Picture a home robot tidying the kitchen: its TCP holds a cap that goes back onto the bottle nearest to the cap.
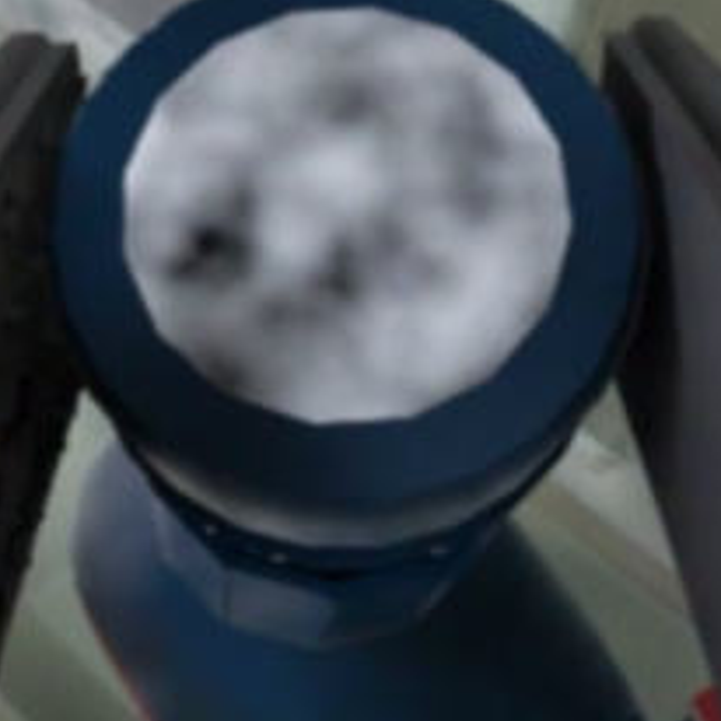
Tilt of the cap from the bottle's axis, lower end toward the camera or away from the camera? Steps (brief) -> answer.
Lower end at [346, 316]
20 mm back along its center line: [346, 229]
If it were straight, that would be at [372, 171]
The difference has a component of 56.5 px toward the camera
At about 12.15 px/mm, that's 56.5 / 12.15 = 4.7 mm
Its top leans asin(4.7 / 20) = 14° that way, so its lower end points away from the camera
=> away

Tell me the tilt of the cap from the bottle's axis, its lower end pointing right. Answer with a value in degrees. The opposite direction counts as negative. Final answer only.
3

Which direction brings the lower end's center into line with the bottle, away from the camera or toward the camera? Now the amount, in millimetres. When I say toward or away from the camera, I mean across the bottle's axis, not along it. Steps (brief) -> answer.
Lower end at [346, 316], bottle at [335, 400]
Gap along the axis ≈ 9.7 mm
Pushed straight on, it lands at [336, 368]
Its miss has a component of 32.0 px away from the camera
Scale that way ≈ 9.97 px/mm
Offset = 32.0 / 9.97 = 3.2 mm
=> toward, 3.2 mm
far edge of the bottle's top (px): [366, 236]
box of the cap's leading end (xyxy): [96, 93, 596, 568]
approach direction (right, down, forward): [-0.07, 0.64, 0.76]
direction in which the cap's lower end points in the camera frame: [0.02, 0.46, 0.89]
